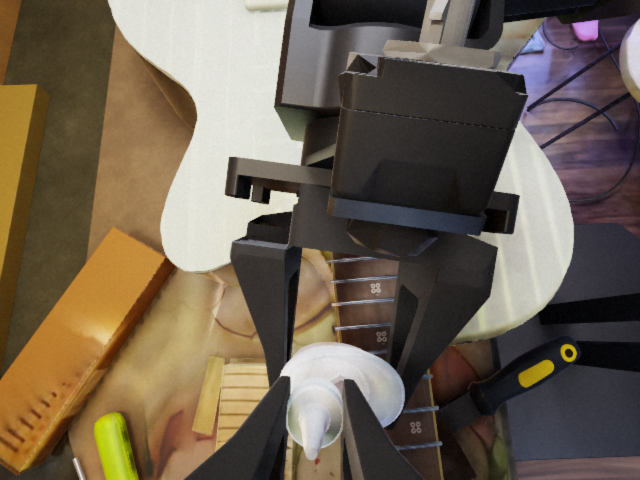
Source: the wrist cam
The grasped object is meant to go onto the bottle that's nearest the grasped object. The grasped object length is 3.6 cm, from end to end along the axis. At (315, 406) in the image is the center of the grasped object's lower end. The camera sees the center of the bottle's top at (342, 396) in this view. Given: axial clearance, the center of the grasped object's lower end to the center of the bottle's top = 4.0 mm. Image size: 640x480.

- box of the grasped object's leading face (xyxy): [288, 377, 343, 436]
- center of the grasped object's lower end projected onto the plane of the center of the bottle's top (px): (315, 403)
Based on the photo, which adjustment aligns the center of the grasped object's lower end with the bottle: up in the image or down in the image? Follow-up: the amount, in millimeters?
up, 2.1 mm
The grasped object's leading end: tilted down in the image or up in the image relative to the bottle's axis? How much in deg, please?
up, 3.8°
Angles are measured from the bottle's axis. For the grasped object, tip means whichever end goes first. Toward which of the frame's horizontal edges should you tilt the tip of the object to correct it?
Toward the bottom edge
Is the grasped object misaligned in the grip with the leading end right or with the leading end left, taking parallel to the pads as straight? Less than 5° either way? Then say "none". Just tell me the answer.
none
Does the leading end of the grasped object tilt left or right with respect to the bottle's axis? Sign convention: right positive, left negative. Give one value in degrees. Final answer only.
0.5
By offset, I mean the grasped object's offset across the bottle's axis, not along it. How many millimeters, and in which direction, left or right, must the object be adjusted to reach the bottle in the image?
8.2 mm, right
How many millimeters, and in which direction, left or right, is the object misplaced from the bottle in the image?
8.2 mm, left
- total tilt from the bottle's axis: 3.8°
